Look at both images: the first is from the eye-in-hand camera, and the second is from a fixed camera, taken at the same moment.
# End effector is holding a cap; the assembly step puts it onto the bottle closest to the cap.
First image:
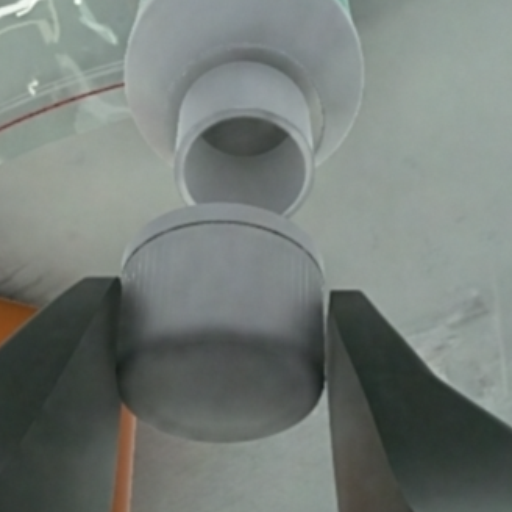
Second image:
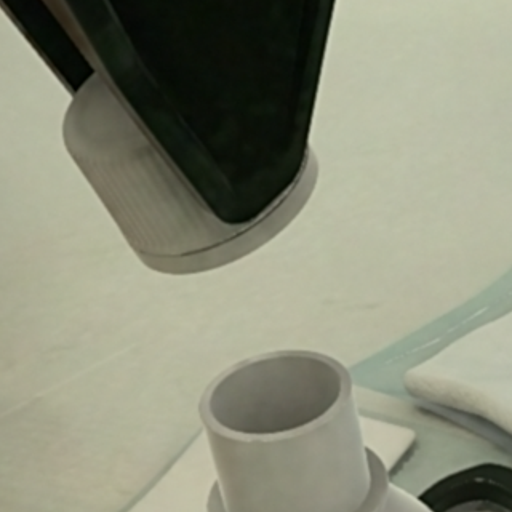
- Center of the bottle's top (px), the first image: [244, 172]
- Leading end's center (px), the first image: [223, 271]
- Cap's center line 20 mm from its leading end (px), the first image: [219, 390]
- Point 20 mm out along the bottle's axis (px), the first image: [244, 235]
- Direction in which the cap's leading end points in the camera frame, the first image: [0.00, -0.78, 0.62]
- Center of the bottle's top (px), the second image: [275, 393]
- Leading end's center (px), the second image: [225, 202]
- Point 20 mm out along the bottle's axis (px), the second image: [248, 277]
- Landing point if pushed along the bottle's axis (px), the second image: [267, 383]
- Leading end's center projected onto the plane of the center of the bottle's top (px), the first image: [225, 170]

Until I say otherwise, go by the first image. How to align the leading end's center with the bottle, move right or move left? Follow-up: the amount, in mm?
Right, 3.0 mm

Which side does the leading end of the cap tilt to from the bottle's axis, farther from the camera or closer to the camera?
Closer

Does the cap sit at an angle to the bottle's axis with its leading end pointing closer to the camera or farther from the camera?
Closer

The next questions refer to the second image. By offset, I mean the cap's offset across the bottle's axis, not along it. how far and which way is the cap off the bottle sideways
0.8 mm left

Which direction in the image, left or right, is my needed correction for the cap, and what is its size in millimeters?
Right, 0.8 mm
